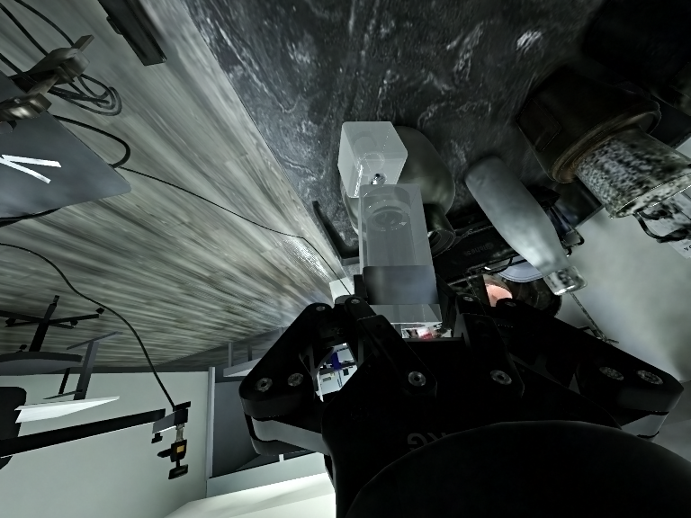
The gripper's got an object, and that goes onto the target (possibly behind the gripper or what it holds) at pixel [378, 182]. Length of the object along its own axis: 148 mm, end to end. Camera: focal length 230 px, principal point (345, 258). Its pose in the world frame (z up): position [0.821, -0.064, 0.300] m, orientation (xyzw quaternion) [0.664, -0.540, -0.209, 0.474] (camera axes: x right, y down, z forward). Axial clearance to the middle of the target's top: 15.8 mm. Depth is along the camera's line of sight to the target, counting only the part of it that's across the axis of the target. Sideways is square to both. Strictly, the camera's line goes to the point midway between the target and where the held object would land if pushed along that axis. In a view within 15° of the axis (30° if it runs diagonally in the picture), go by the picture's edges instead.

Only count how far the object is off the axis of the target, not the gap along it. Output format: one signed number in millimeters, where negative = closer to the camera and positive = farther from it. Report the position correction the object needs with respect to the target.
-7.6
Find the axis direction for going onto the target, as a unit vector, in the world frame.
[0.00, 0.00, -1.00]
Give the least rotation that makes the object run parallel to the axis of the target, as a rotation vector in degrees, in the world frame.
[10, 10, 0]
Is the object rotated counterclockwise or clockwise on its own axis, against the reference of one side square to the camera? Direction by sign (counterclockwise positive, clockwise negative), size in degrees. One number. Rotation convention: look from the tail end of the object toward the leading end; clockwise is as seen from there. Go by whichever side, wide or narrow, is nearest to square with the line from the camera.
-12
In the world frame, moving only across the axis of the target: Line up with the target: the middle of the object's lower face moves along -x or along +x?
+x
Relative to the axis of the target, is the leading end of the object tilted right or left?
right
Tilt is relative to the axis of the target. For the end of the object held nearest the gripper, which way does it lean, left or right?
left
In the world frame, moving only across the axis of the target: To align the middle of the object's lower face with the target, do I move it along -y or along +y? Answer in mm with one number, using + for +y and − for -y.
4.4
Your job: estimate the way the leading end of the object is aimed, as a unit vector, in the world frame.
[0.18, -0.17, -0.97]
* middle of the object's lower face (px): (385, 201)
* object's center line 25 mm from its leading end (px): (387, 226)
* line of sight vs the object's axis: 55°
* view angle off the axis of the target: 48°
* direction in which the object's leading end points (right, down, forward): [-0.02, -0.93, 0.38]
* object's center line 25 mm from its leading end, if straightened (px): (395, 224)
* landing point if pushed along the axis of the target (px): (379, 188)
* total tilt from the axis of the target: 14°
